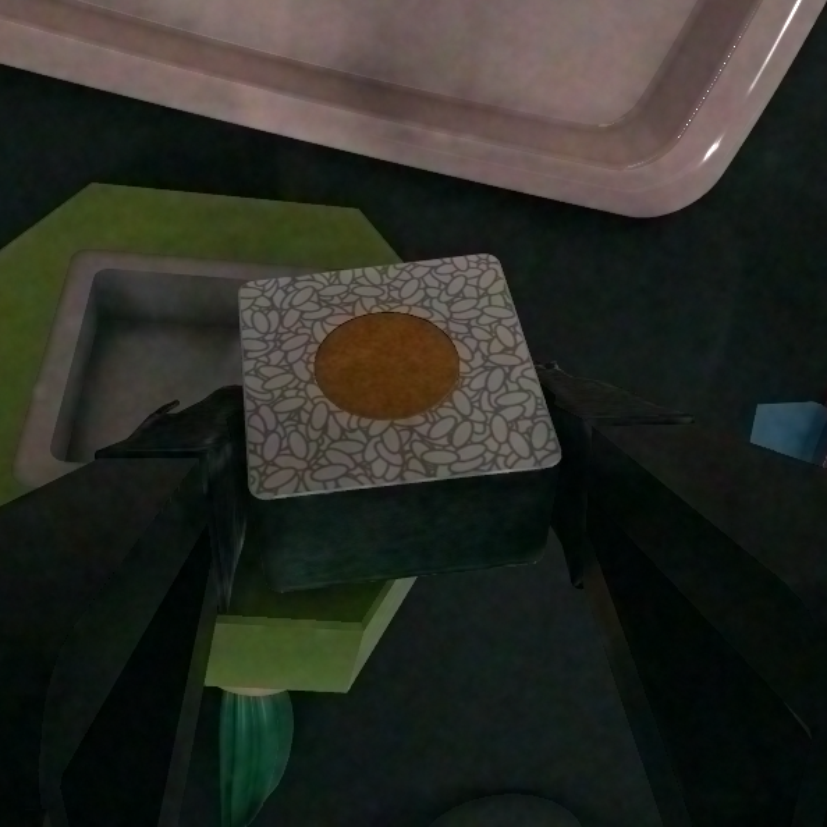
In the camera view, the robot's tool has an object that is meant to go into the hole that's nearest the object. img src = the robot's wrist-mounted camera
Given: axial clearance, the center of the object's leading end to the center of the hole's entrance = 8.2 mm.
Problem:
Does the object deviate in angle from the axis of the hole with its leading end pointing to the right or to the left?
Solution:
Right
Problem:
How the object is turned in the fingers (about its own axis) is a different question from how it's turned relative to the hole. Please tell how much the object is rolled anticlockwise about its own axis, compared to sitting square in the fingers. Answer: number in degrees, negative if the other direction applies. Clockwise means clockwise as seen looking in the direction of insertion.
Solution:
5
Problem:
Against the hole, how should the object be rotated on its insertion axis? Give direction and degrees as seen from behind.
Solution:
Clockwise 7°
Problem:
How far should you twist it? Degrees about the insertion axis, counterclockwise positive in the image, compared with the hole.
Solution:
-7
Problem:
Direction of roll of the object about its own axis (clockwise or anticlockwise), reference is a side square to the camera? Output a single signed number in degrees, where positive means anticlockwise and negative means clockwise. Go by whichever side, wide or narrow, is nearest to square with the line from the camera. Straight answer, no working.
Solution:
7
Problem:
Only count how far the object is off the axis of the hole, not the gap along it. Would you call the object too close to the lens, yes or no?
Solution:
Yes
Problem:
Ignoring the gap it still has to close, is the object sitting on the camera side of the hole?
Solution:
Yes
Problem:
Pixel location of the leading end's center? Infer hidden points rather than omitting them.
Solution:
(388, 462)
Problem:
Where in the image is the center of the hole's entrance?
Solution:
(204, 365)
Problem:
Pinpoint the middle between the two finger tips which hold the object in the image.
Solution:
(386, 391)
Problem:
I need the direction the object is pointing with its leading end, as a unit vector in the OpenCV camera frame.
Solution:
[0.03, 0.72, 0.70]
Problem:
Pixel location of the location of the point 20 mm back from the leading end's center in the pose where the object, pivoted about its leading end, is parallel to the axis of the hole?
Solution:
(411, 369)
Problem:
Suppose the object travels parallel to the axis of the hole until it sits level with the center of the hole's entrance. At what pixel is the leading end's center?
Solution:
(379, 496)
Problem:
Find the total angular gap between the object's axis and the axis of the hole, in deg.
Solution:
10°
